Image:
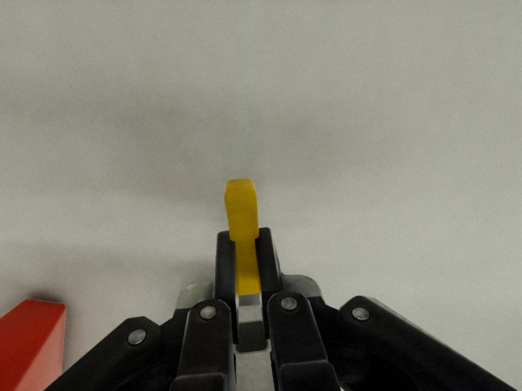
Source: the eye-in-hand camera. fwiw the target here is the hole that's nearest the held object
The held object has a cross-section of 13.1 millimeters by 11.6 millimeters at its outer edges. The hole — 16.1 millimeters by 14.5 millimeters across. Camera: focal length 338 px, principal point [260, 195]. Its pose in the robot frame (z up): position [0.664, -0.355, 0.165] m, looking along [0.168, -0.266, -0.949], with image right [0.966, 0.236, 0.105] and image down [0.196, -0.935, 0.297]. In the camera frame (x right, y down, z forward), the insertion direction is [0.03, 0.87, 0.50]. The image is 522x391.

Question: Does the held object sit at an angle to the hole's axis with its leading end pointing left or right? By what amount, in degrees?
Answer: right, 1.1 deg

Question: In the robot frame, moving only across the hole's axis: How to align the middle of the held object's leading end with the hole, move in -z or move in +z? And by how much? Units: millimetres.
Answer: +z, 6 mm

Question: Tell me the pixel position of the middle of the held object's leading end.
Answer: [247, 286]

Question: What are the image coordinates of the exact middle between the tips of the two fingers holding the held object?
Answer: [244, 249]

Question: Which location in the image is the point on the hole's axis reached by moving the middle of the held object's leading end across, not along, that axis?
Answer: [248, 297]

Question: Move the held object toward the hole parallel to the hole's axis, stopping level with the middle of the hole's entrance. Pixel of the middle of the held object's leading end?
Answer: [250, 325]

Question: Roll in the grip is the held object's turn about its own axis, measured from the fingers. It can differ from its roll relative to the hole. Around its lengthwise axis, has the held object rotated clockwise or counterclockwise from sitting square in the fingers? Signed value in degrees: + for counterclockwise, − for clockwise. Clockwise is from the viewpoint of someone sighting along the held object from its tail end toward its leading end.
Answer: -1.5

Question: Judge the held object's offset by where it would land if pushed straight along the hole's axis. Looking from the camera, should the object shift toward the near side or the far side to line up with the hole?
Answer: Near side

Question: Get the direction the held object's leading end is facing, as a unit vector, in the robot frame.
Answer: [0.30, -0.92, -0.26]

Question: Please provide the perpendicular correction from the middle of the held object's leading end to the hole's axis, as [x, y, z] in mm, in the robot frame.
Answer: [0.2, -1.3, 6.0]

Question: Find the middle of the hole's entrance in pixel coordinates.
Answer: [251, 336]

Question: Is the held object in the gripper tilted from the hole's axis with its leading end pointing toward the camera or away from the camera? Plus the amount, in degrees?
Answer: away, 3.1 deg

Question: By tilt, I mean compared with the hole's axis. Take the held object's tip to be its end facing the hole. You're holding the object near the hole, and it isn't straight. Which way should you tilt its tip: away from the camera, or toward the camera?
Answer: toward
